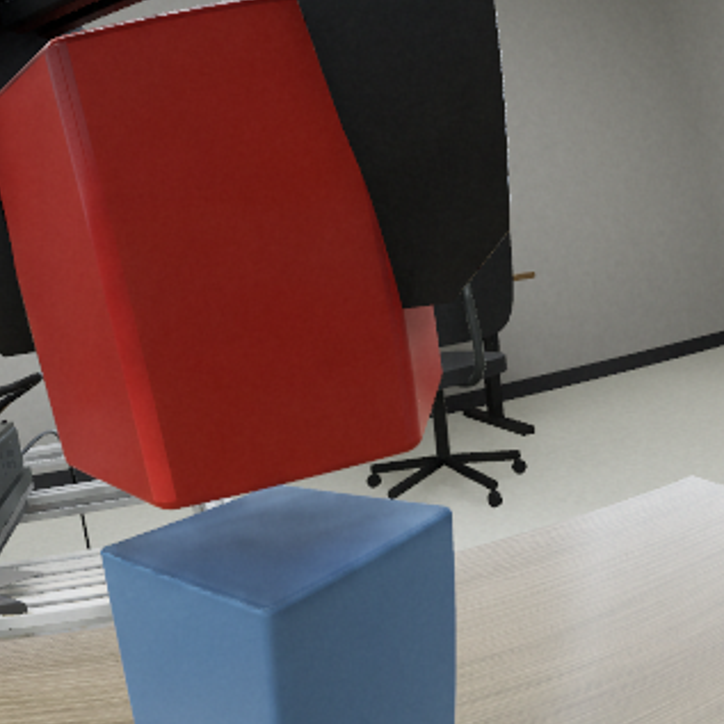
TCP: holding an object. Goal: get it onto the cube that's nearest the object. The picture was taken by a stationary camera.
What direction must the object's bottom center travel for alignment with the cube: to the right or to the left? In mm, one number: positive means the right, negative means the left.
-0.3

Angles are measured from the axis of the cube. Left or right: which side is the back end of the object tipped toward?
Left

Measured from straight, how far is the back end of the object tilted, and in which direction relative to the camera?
7°, toward the camera

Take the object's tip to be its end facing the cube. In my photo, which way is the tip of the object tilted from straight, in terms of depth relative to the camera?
Away from the camera

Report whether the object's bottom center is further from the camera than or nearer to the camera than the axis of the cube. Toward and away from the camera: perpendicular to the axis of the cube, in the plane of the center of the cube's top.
further

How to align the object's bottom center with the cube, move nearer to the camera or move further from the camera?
nearer
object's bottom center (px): (258, 423)
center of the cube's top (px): (271, 528)
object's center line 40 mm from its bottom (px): (177, 67)

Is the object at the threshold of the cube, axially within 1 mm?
no
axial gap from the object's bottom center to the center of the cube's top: 11.9 mm
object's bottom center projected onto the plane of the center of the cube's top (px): (273, 523)
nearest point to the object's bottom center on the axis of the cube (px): (256, 426)
